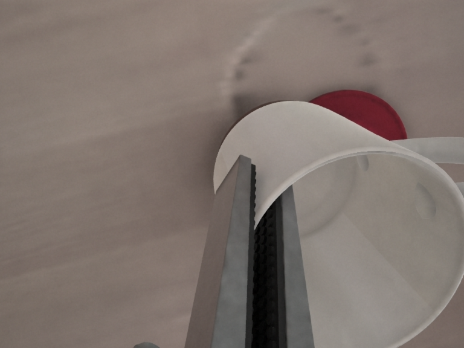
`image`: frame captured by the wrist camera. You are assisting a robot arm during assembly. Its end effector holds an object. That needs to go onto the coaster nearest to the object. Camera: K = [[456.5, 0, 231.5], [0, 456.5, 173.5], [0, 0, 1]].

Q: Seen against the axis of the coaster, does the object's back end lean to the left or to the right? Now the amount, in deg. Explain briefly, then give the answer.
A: Leading end at (280, 165)
50 mm back along its center line: (307, 198)
If it were straight, that would be at (308, 198)
The difference has a component of 1.1 px to the left
At about 2.03 px/mm, that's 1.1 / 2.03 = 0.5 mm
Its back end leans asin(0.5 / 50) = 1° that way, so its leading end points to the right
Final answer: 1 degree left

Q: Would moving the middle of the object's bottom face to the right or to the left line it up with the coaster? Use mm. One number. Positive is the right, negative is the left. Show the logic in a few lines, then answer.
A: Leading end at (280, 165), coaster at (342, 161)
Gap along the axis ≈ 12.3 mm
Pushed straight on, it lands at (275, 158)
Its miss has a component of 67.7 px to the left
Scale that way ≈ 1.58 px/mm
Offset = 67.7 / 1.58 = 42.8 mm
Final answer: +42.8

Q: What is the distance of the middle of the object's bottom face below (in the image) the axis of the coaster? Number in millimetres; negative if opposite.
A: -4.5
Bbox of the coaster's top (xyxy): [272, 90, 408, 226]
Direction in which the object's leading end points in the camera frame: [-0.16, -0.33, 0.93]
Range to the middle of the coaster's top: 29.0 cm
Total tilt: 1 degree
